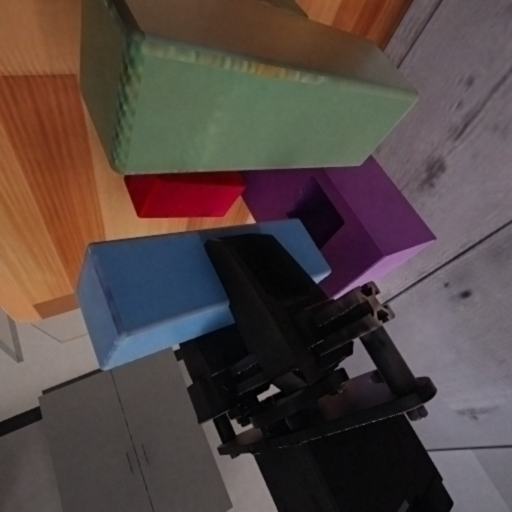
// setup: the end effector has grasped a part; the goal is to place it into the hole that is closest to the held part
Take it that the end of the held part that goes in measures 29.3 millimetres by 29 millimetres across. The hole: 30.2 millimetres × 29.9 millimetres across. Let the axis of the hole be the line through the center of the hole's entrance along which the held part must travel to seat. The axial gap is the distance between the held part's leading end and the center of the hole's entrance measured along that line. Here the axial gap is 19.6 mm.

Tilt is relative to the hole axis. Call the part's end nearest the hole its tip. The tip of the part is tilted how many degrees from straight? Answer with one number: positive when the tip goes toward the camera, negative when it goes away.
-9°
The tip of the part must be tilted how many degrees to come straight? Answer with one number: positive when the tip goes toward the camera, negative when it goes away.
+9°
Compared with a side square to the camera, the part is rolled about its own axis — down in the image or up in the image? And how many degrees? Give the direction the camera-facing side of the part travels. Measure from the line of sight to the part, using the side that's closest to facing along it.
up, 22 degrees
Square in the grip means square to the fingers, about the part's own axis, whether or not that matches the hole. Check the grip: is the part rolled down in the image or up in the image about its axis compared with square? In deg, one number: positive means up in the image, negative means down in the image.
+2
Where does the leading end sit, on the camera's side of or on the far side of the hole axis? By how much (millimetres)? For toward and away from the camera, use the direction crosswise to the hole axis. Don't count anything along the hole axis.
camera's side, 4.1 mm
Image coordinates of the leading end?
(296, 260)
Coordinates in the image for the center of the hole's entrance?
(312, 217)
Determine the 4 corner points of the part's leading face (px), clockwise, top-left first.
(299, 216), (334, 271), (294, 302), (266, 252)
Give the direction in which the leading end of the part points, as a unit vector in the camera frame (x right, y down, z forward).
[0.74, -0.15, 0.66]
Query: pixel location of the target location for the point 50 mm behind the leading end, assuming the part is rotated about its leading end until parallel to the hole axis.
(198, 289)
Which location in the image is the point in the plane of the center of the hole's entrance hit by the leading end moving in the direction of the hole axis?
(326, 251)
